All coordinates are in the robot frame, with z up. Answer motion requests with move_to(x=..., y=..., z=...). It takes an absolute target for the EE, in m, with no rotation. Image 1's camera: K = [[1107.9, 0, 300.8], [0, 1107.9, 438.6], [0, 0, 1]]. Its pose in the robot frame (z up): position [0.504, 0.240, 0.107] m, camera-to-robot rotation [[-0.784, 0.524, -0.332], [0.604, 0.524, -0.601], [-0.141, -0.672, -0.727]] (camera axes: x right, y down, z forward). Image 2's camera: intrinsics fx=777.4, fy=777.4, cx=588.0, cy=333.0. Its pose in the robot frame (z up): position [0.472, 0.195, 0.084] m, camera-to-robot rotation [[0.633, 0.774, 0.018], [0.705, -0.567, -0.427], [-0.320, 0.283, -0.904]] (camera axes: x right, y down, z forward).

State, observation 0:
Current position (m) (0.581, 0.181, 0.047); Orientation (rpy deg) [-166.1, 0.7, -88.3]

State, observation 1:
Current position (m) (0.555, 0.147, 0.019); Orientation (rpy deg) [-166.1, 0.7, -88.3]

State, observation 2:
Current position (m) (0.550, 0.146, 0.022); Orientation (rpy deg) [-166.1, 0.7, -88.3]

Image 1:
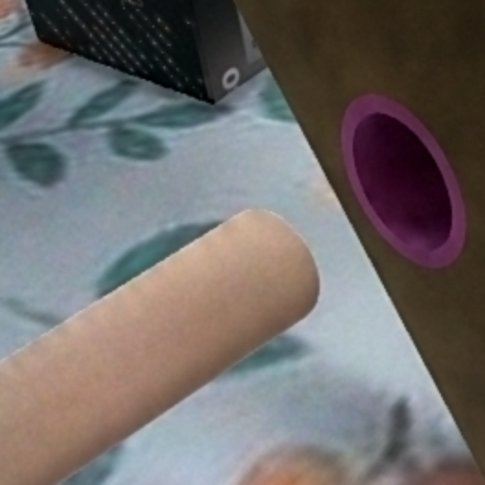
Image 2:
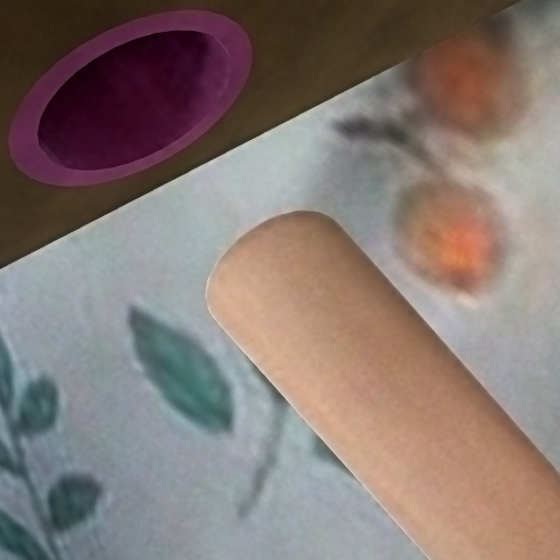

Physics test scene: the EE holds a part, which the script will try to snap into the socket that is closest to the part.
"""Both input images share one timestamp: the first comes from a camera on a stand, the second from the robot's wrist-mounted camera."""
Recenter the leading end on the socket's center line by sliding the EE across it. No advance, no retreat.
move_to(x=0.550, y=0.149, z=0.025)
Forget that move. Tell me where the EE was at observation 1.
(0.555, 0.147, 0.019)
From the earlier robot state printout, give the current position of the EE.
(0.550, 0.146, 0.022)
